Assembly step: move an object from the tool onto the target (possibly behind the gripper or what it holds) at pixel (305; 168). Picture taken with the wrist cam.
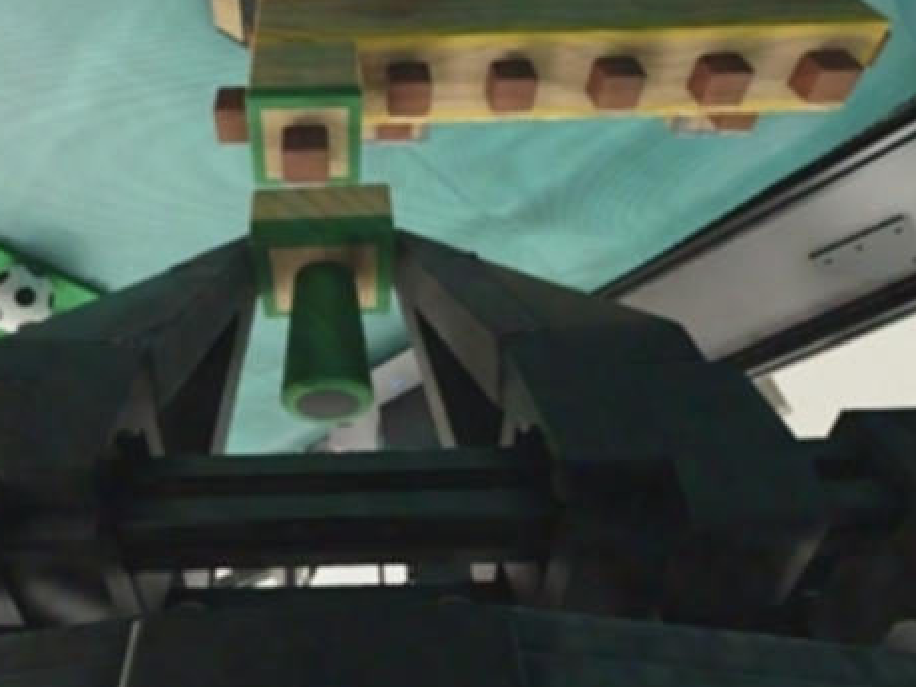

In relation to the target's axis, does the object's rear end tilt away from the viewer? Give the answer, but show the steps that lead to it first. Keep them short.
If it were straight, the object would be seen about 43° from end-on
It's seen about 48° from end-on
Its rear end leans 48 - 43 = 5° away from the viewer, so its leading end points toward the viewer
Final answer: Yes

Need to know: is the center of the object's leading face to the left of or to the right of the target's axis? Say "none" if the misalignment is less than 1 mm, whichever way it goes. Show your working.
Leading end at (323, 228), target at (305, 168)
Gap along the axis ≈ 24.3 mm
Pushed straight on, it lands at (321, 167)
Its miss has a component of 16.0 px to the right
Scale that way ≈ 3.69 px/mm
Offset = 16.0 / 3.69 = 4.3 mm
Final answer: Right

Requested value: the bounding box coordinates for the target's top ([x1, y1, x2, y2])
[280, 149, 329, 187]

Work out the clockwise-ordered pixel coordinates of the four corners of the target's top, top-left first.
(280, 150), (328, 149), (329, 186), (283, 187)

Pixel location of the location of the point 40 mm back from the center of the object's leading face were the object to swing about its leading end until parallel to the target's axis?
(327, 363)

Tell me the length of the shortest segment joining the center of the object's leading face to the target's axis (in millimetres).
4.3 mm
